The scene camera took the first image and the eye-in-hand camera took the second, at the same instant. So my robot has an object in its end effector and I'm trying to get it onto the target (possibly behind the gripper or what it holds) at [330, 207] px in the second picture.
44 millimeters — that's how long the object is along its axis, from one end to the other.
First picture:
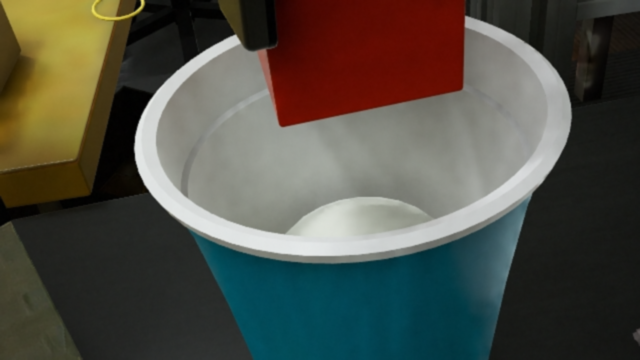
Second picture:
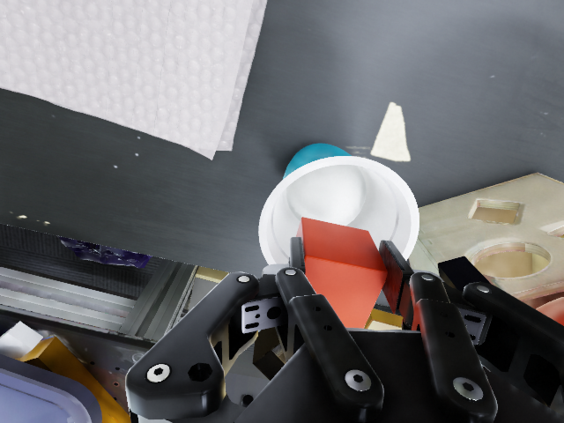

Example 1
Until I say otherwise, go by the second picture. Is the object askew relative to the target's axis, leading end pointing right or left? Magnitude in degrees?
1° right
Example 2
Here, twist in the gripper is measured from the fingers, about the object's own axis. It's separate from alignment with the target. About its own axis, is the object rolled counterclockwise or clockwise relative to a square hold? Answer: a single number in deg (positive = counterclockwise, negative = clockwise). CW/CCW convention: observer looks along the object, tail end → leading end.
-11
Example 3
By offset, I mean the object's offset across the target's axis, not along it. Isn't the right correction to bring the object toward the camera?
Yes
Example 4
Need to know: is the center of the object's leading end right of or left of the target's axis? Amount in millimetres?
11.5 mm left
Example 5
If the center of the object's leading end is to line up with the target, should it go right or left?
right
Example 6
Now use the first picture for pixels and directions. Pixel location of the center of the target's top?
x=360, y=227
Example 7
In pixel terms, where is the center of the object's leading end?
x=350, y=65
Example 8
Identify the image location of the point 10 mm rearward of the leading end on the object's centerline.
x=347, y=29
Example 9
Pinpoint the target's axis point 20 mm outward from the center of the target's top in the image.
x=354, y=170
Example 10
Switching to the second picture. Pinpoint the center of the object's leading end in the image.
x=325, y=252
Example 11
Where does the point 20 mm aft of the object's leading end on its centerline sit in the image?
x=329, y=270
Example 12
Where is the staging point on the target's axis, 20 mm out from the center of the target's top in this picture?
x=334, y=219
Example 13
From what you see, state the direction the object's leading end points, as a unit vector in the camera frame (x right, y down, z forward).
[0.02, -0.43, 0.90]
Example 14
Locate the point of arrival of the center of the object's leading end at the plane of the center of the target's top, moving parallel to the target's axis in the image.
x=319, y=223
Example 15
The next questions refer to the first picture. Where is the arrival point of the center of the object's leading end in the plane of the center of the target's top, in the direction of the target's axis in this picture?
x=362, y=190
